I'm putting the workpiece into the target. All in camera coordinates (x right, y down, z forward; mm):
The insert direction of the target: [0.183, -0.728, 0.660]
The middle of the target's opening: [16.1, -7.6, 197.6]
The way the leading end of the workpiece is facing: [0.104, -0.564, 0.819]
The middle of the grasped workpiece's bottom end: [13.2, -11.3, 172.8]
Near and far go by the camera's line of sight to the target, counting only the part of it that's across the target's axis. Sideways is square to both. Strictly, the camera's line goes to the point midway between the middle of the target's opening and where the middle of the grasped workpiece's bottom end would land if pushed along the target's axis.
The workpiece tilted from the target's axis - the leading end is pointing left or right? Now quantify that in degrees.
left, 3 degrees

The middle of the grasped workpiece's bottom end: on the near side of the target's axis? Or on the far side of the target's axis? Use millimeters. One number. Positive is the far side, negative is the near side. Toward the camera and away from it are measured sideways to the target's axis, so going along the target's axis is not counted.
-20.8

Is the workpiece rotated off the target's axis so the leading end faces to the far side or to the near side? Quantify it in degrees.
far side, 14 degrees
